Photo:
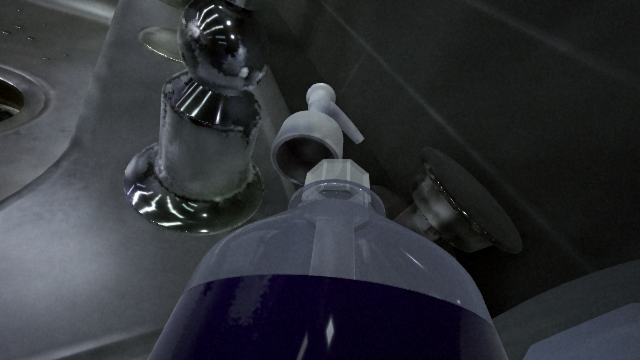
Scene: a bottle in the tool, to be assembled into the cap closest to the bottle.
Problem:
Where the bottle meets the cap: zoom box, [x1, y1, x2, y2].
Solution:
[200, 90, 470, 360]
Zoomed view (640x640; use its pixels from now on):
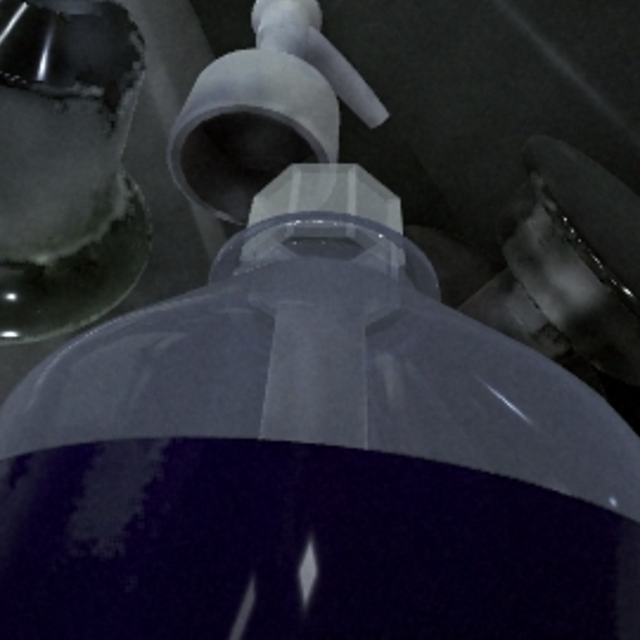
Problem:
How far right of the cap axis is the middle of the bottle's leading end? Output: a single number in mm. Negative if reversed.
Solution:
10.9
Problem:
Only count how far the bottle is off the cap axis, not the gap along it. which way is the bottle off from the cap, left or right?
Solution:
right
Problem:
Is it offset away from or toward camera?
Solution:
Toward
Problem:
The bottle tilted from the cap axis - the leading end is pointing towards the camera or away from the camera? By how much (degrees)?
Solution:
away, 3°
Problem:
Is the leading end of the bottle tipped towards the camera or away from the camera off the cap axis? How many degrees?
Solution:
away, 3°
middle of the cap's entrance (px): (250,171)
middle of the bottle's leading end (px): (326,220)
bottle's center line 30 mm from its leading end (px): (309,471)
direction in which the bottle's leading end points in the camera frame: [0.10, -0.67, 0.74]
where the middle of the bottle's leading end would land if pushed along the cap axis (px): (331,165)
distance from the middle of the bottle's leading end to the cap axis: 11.5 mm
